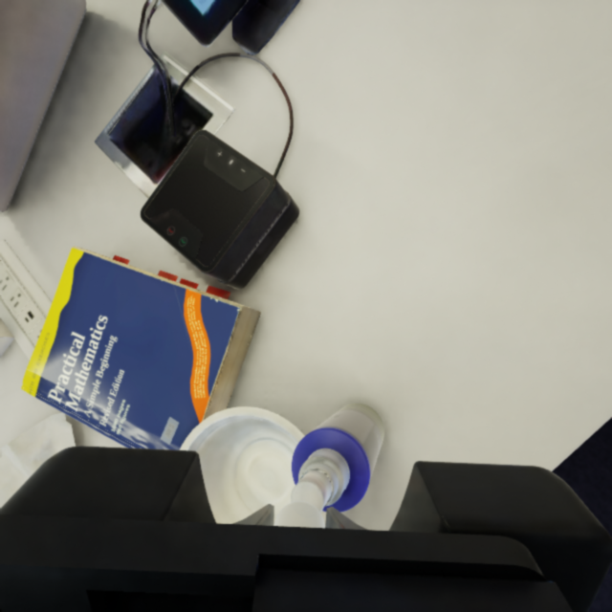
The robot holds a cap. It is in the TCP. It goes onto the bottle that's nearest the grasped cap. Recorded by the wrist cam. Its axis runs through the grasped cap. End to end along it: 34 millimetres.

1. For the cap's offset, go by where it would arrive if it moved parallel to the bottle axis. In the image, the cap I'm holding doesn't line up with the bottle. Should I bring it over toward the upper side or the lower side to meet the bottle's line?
upper
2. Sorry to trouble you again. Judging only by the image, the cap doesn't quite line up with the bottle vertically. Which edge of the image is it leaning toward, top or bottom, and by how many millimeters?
Bottom, 3.5 mm
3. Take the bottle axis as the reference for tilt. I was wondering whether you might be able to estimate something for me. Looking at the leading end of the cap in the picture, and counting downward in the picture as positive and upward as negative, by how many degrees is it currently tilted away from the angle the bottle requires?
+7°
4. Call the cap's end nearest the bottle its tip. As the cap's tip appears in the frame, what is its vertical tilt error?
Tip tilted down
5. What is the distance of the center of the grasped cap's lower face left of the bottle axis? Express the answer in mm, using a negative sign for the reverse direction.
-3.2
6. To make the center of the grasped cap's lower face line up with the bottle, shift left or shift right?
left
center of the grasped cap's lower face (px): [299, 529]
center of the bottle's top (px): [306, 500]
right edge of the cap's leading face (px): [325, 530]
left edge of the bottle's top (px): [290, 498]
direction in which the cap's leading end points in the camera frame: [0.00, 0.26, 0.97]
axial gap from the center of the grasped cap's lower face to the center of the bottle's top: 22.6 mm
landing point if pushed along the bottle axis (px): [313, 508]
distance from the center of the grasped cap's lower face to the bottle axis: 4.7 mm
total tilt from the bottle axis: 17°
